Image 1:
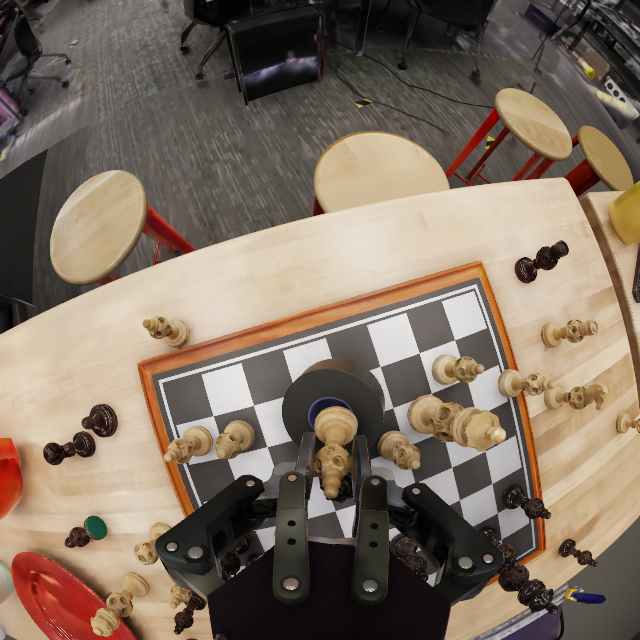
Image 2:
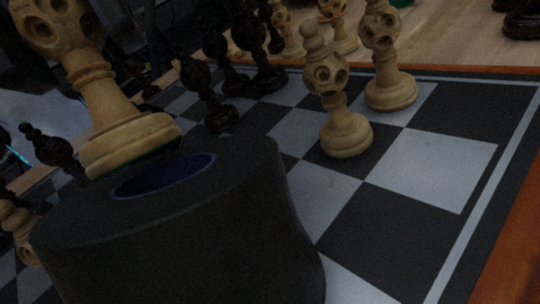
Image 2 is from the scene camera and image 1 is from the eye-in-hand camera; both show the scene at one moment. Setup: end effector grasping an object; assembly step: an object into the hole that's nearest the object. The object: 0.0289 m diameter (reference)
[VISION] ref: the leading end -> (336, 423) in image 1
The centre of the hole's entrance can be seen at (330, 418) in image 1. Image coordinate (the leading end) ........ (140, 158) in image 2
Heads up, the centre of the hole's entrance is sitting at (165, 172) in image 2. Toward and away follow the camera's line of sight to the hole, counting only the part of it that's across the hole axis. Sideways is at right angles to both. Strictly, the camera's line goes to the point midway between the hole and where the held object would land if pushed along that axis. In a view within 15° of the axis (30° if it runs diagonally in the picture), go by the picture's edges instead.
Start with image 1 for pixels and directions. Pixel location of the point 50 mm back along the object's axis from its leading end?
(333, 472)
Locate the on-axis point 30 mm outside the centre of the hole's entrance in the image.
(321, 438)
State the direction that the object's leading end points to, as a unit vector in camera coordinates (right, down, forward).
[0.07, -0.26, 0.96]
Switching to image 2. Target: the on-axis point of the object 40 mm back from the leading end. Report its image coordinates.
(65, 33)
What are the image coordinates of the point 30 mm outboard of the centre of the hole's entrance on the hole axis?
(127, 78)
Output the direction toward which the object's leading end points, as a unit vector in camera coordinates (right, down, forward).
[0.44, 0.88, 0.19]
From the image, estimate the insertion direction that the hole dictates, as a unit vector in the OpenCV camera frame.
[0.27, 0.92, 0.28]
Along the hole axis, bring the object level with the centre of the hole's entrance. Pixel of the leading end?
(149, 178)
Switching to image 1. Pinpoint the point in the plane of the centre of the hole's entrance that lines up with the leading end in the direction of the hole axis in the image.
(338, 418)
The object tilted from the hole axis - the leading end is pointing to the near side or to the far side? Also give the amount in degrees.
near side, 3.7°
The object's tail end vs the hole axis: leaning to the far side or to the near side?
far side
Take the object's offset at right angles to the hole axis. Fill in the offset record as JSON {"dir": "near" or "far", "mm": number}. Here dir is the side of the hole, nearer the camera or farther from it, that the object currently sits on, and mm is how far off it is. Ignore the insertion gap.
{"dir": "near", "mm": 2}
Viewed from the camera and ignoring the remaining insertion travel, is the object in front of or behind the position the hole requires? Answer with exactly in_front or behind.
in_front
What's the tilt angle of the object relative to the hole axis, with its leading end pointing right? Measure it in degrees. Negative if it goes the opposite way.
-11.1
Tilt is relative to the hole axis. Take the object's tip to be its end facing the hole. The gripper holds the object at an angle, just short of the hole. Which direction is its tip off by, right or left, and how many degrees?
Left, 11.1 degrees
